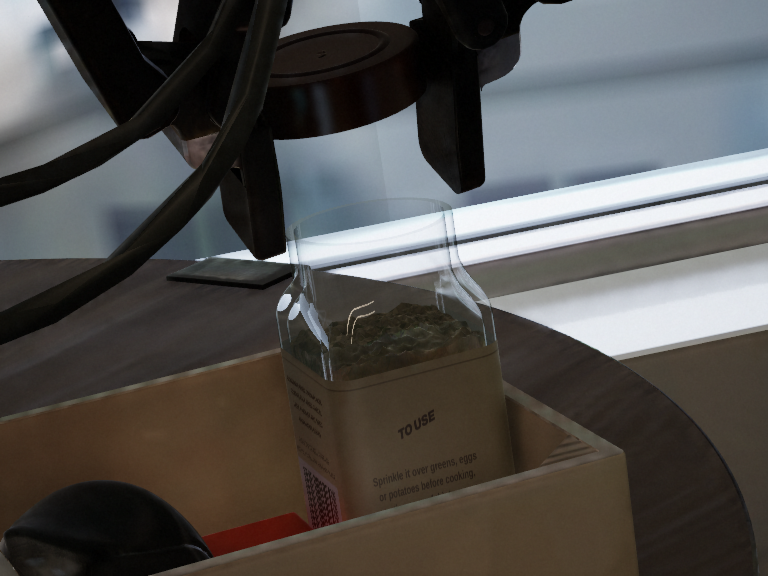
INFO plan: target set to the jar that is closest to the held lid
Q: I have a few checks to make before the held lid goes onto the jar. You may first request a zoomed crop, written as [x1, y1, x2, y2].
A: [210, 0, 620, 410]
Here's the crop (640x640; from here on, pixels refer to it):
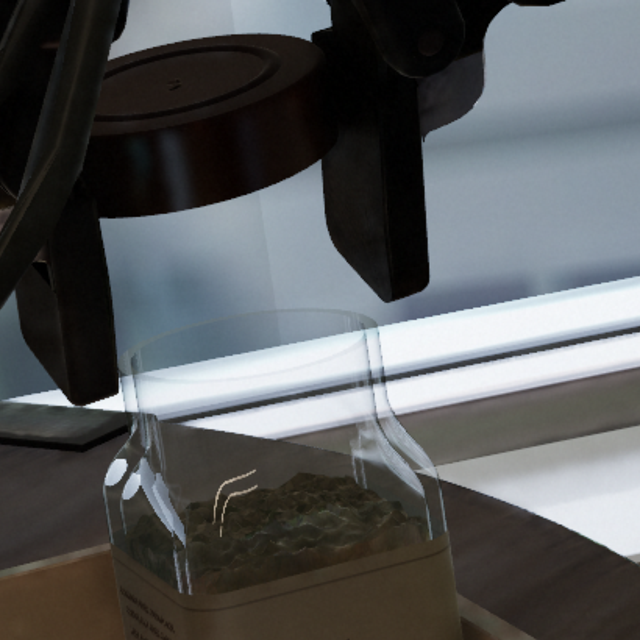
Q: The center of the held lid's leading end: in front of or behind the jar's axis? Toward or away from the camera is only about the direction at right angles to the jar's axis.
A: behind
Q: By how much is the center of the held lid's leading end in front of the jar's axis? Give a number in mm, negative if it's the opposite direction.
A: -3.8
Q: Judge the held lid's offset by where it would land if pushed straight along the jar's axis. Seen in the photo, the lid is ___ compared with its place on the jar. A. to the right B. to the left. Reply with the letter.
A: B
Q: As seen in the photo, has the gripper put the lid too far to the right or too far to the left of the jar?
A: It has put it too far to the left.
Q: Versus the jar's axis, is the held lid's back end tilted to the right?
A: no
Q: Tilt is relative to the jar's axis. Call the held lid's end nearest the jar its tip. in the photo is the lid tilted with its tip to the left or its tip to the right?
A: right
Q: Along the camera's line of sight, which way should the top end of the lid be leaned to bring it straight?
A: Away from the camera
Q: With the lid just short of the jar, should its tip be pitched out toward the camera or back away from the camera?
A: Out toward the camera
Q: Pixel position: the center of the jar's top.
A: (247, 345)
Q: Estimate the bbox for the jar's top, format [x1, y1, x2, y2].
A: [118, 308, 378, 383]
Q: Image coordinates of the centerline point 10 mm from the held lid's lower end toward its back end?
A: (175, 98)
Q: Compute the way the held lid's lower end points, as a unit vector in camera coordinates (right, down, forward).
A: [0.20, 0.91, 0.36]
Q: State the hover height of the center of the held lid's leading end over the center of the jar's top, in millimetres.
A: 27.2 mm
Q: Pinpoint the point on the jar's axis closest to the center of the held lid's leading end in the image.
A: (220, 163)
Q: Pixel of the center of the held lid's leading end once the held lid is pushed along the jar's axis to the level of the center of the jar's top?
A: (216, 343)
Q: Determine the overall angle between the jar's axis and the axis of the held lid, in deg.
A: 6°
